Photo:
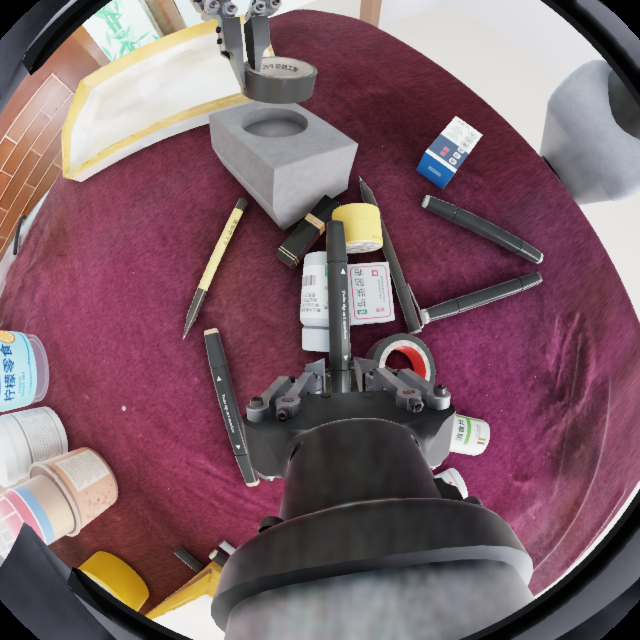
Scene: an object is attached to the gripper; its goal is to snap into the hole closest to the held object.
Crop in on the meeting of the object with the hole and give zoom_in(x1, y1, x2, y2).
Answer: zoom_in(180, 30, 310, 160)
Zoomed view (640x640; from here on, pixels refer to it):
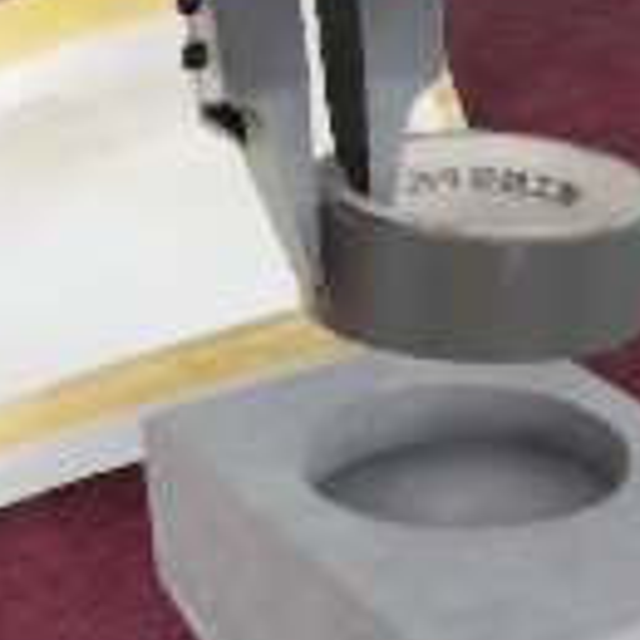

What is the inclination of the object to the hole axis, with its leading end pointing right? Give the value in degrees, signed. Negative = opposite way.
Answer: -2.2

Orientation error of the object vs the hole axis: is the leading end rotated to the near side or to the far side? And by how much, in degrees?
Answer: far side, 2.4°
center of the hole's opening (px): (464, 449)
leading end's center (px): (474, 293)
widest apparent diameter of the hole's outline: 336 px
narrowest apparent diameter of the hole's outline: 145 px
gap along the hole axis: 30.6 mm
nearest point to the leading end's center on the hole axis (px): (475, 295)
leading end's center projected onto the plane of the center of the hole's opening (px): (463, 447)
